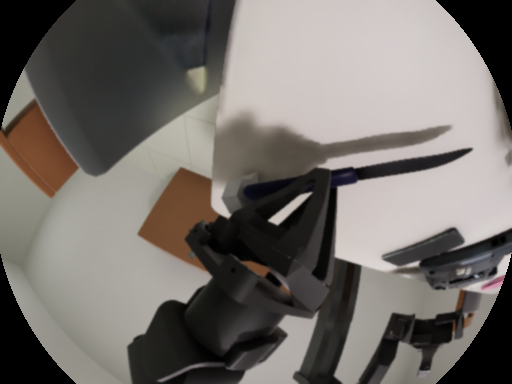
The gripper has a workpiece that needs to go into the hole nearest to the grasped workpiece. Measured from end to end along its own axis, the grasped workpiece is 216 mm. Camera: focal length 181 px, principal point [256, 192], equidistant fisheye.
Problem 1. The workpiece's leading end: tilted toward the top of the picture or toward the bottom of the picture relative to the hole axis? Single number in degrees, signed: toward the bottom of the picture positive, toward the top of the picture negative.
0
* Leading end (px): [246, 195]
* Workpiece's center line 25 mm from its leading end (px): [266, 191]

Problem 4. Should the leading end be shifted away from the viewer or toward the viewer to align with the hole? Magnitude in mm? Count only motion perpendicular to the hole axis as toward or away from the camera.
7 mm away

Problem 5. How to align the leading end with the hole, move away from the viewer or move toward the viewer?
Away
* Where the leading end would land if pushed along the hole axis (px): [246, 195]
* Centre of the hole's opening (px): [250, 195]
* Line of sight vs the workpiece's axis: 50°
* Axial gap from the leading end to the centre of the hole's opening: 1 mm
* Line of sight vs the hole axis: 47°

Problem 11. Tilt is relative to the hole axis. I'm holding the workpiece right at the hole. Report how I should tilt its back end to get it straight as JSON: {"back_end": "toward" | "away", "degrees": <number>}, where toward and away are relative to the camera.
{"back_end": "toward", "degrees": 4}

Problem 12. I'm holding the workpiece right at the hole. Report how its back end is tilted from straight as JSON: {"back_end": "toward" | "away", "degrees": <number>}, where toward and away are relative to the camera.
{"back_end": "away", "degrees": 4}
